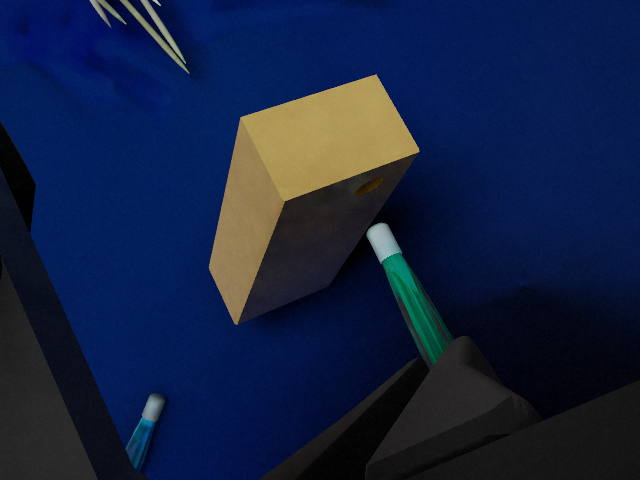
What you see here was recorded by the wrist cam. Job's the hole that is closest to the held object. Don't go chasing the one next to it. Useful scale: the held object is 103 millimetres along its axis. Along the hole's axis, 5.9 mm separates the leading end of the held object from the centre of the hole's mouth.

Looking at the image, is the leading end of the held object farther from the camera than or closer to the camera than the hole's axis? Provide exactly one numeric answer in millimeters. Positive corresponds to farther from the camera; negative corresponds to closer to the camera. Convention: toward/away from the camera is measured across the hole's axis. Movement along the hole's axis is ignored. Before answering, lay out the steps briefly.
Leading end at (374, 226), hole at (369, 186)
Gap along the axis ≈ 5.9 mm
Pushed straight in, it lands at (362, 203)
Its miss has a component of 12.2 px farther from the camera
Scale that way ≈ 1.28 px/mm
Offset = 12.2 / 1.28 = 9.5 mm
Answer: 9.5
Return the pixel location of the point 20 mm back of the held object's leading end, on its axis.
(415, 305)
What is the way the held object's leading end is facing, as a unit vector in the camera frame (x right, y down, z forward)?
[-0.42, -0.86, 0.29]
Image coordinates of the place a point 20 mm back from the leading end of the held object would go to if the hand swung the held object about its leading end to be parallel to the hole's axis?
(417, 304)
